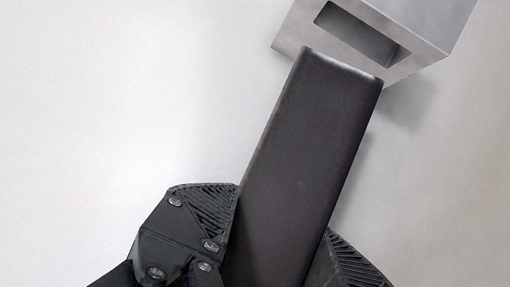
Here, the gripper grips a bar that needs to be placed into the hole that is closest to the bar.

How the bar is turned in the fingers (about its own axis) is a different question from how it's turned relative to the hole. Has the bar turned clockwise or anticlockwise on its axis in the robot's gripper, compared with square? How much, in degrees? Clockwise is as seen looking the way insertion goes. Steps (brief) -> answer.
Across its leading end, its midline runs from (299, 53) to (377, 87)
Square in the fingers, that would run from (299, 51) to (376, 88)
So it's rolled about 5° anticlockwise
So: 5° anticlockwise
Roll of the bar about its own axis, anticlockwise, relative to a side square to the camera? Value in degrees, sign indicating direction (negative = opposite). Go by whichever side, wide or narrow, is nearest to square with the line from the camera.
-5
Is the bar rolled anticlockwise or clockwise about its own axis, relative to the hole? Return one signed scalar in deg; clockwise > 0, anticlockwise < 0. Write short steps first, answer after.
Across its leading end, its midline runs from (299, 53) to (377, 87)
Matched to the hole, that would run from (300, 51) to (375, 89)
So it's rolled about 7° anticlockwise
So: -7
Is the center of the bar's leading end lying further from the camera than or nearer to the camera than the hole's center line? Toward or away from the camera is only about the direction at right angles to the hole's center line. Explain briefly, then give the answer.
Leading end at (338, 70), hole at (359, 36)
Gap along the axis ≈ 14.3 mm
Pushed straight in, it lands at (351, 46)
Its miss has a component of 11.8 px further from the camera
Scale that way ≈ 1.06 px/mm
Offset = 11.8 / 1.06 = 11.1 mm
So: further
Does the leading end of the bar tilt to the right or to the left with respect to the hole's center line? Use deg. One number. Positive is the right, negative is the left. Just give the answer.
-6
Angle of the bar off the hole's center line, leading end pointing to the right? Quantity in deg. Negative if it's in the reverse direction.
-6
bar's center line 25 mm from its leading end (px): (318, 116)
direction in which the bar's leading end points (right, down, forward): [0.40, -0.90, 0.17]
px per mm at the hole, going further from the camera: 1.1
